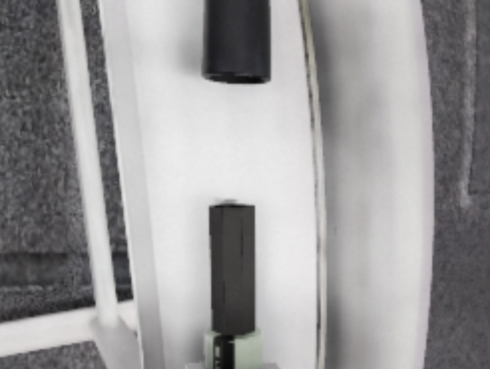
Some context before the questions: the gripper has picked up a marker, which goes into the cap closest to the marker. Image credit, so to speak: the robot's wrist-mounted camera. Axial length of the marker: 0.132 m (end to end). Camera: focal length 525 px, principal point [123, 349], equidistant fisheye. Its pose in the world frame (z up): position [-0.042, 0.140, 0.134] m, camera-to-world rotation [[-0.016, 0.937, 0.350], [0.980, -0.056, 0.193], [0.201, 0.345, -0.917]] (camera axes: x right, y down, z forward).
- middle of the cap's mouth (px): [236, 79]
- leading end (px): [231, 205]
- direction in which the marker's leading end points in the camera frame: [-0.07, -0.94, -0.33]
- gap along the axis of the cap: 35.5 mm
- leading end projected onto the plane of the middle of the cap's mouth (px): [235, 80]
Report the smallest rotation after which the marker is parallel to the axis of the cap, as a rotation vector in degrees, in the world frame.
[0, 2, -4]
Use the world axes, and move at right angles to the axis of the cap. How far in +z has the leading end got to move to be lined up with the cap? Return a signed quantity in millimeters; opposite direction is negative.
1.9
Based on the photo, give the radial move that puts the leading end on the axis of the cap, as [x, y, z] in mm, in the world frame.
[0.0, -0.7, 1.9]
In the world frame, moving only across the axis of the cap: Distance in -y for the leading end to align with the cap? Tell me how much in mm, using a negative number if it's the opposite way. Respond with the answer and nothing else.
0.7
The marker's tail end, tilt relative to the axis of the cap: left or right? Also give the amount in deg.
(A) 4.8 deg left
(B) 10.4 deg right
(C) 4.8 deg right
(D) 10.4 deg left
C
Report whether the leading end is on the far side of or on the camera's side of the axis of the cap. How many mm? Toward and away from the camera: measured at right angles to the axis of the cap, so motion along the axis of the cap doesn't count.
Unclear from this view: somewhere between 8.0 mm to the camera's side and 6.0 mm to the far side. A closer look or another angle would help.
